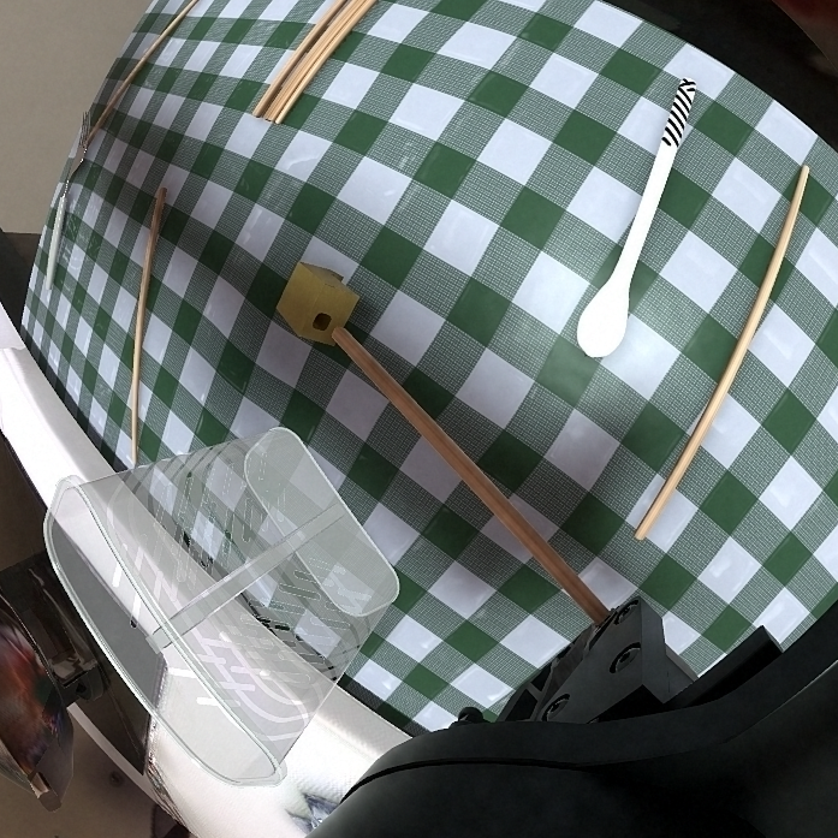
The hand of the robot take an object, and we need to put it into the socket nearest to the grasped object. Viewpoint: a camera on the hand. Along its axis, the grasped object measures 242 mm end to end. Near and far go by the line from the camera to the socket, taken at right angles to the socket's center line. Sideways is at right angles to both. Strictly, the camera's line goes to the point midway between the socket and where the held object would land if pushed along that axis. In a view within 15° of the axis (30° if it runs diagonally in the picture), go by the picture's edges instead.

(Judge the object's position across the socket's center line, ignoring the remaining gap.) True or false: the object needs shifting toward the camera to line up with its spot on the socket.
False

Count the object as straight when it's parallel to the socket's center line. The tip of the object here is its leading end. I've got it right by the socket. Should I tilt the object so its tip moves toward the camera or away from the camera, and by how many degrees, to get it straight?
Tip away from the camera, 12°
